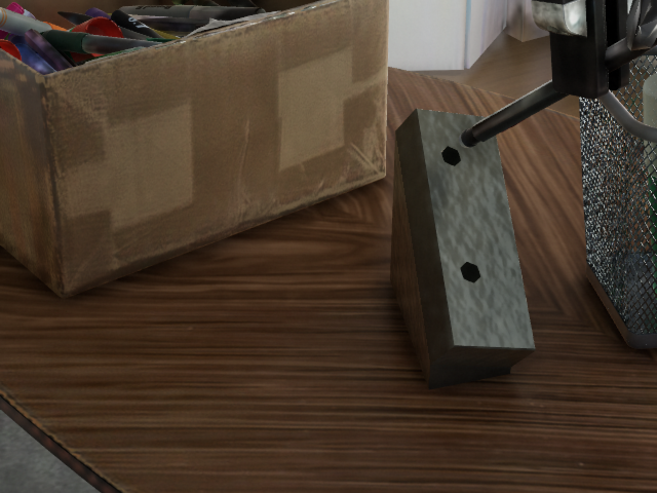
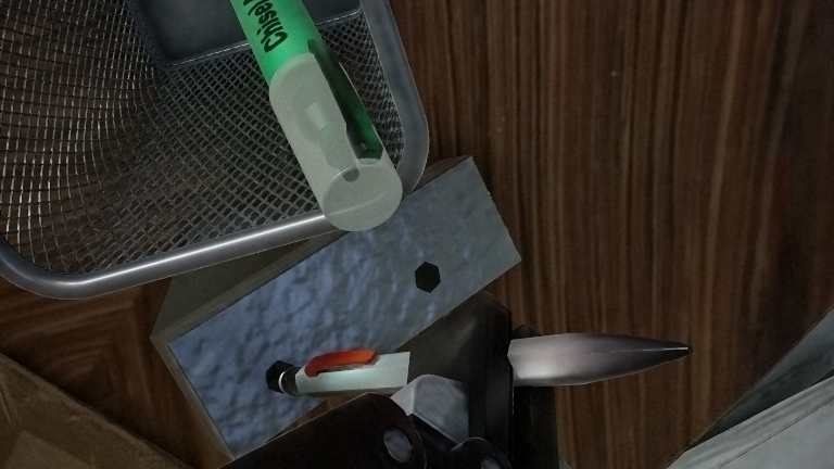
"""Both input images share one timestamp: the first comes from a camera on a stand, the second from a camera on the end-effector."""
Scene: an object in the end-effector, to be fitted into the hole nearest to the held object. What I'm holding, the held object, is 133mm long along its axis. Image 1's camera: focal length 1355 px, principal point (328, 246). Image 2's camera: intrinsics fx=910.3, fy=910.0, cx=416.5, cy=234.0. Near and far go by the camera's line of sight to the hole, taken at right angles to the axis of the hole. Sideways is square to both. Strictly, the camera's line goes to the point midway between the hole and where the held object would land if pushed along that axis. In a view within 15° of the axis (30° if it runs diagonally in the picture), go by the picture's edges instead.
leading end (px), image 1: (464, 141)
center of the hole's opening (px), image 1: (451, 156)
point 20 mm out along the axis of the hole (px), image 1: (473, 133)
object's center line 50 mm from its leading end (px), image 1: (536, 100)
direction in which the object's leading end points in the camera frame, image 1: [-0.47, 0.25, 0.85]
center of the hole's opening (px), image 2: (280, 376)
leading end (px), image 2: (288, 382)
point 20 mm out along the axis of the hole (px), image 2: (307, 386)
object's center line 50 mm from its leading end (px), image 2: (388, 374)
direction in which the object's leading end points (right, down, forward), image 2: [-0.56, 0.17, 0.81]
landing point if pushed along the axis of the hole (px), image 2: (275, 377)
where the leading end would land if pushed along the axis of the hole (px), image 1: (452, 153)
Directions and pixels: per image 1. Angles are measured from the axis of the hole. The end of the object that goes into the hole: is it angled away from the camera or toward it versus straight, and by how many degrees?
Away from the camera, 4°
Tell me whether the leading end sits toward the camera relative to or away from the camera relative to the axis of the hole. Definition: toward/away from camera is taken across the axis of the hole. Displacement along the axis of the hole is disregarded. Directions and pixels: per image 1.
away
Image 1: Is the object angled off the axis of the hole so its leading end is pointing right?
no
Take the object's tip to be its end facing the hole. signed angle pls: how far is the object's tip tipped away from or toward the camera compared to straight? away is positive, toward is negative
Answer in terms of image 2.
-3°
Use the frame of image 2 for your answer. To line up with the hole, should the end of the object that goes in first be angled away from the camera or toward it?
away
